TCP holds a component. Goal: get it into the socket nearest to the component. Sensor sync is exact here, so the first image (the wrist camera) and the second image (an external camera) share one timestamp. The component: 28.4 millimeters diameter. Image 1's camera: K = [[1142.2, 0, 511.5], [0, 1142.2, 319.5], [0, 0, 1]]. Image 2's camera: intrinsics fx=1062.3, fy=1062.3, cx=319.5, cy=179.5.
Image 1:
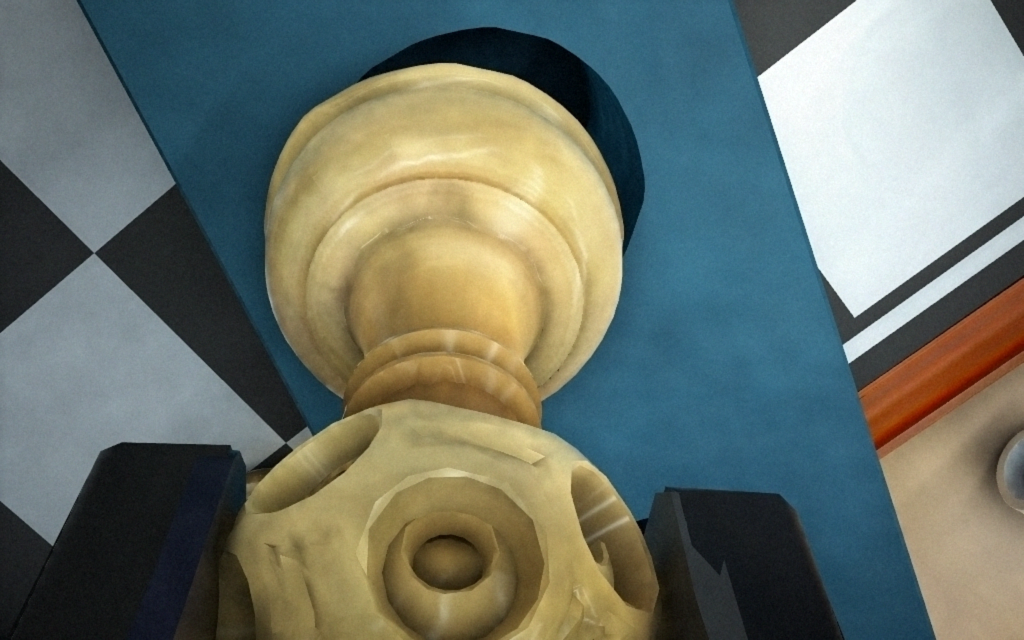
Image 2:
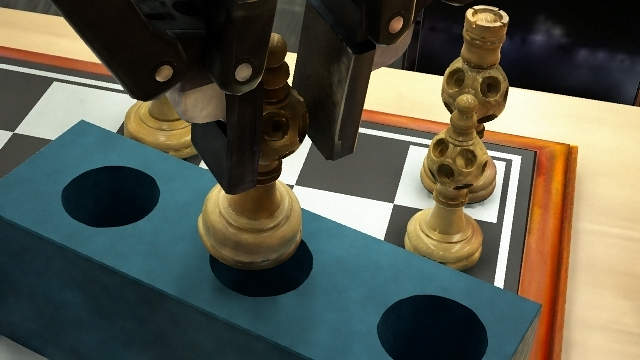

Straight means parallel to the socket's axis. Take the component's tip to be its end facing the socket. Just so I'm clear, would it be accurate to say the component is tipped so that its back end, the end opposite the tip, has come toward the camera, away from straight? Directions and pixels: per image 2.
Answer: Yes

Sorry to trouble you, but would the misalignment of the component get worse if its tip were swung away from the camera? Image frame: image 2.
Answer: Yes

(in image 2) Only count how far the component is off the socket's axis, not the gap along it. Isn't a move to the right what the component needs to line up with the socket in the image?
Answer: Yes

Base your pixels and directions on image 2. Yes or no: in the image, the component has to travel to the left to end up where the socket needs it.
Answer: No

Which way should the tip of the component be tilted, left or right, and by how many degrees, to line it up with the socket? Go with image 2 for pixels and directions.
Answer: Right, 3.6 degrees

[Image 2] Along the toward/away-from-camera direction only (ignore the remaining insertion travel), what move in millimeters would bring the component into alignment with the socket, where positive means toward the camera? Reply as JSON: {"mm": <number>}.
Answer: {"mm": -2.0}

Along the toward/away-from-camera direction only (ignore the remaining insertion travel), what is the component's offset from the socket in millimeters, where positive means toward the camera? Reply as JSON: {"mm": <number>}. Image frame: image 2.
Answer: {"mm": 2.0}
